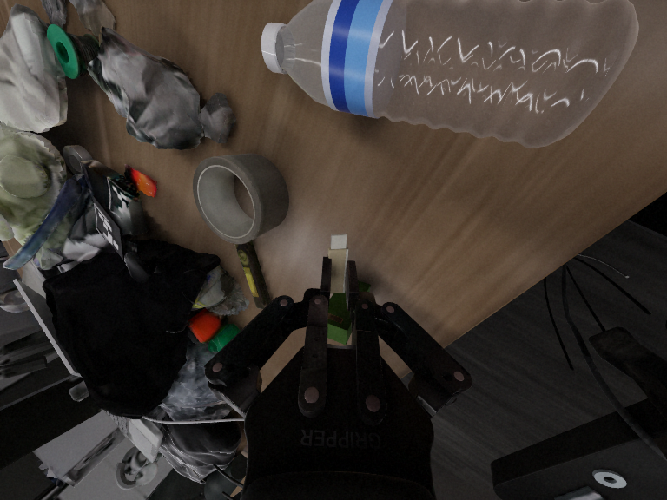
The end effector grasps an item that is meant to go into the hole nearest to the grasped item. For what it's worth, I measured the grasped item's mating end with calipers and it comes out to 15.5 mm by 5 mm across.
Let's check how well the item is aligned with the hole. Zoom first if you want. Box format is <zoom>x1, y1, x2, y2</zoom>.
<zoom>270, 210, 390, 330</zoom>
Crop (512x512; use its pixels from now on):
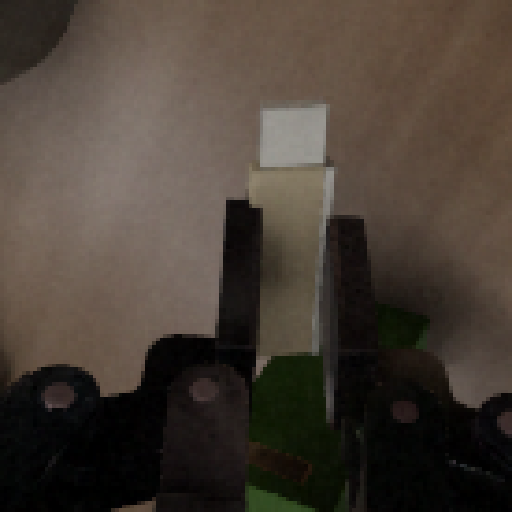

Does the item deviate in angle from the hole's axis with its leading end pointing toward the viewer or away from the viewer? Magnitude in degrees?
Away, 1°

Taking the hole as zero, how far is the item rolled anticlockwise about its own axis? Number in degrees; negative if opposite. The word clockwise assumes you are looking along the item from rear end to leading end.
+35

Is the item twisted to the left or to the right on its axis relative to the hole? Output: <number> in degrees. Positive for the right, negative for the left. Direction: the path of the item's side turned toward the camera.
+35

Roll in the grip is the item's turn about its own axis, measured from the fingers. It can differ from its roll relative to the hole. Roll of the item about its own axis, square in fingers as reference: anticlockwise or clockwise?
Anticlockwise

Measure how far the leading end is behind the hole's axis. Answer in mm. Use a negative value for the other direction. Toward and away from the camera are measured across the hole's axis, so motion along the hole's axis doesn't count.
+1.3

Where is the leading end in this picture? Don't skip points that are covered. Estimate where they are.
[280, 350]

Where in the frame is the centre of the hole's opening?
[269, 459]

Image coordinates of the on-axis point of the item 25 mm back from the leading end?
[286, 248]

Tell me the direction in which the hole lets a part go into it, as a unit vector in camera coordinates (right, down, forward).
[-0.06, 0.88, 0.47]

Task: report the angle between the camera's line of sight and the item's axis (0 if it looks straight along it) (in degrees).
50°

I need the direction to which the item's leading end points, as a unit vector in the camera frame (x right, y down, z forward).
[-0.04, 0.87, 0.49]

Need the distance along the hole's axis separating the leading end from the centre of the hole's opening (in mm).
28.6 mm

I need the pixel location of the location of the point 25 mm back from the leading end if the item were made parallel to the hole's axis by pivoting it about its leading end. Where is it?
[289, 247]

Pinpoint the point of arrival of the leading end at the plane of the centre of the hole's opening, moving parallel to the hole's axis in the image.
[271, 455]
